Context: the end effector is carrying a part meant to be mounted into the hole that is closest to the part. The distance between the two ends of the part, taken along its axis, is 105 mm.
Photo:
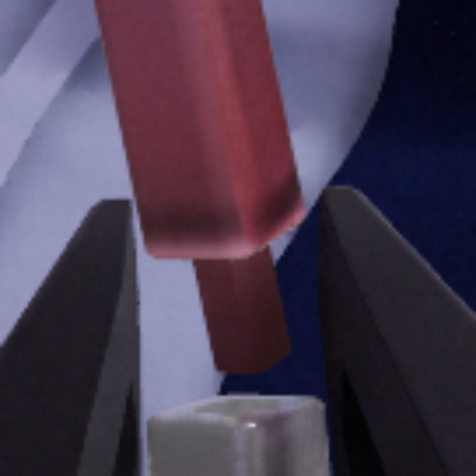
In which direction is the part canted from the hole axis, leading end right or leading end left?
right

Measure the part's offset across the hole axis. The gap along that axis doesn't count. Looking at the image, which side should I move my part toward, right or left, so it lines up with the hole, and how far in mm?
Left, 1.8 mm

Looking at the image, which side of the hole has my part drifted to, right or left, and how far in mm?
Right, 1.8 mm

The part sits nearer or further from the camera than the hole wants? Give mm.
Further, 7.9 mm.

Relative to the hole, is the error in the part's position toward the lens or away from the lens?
Away from the lens

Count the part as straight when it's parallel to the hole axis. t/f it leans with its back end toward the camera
true

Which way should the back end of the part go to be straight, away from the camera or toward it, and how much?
Away from the camera, 14 degrees.
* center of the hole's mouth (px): [236, 406]
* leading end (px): [253, 358]
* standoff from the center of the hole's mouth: 2.8 mm
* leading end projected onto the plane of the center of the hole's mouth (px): [255, 391]
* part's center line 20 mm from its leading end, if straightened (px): [234, 133]
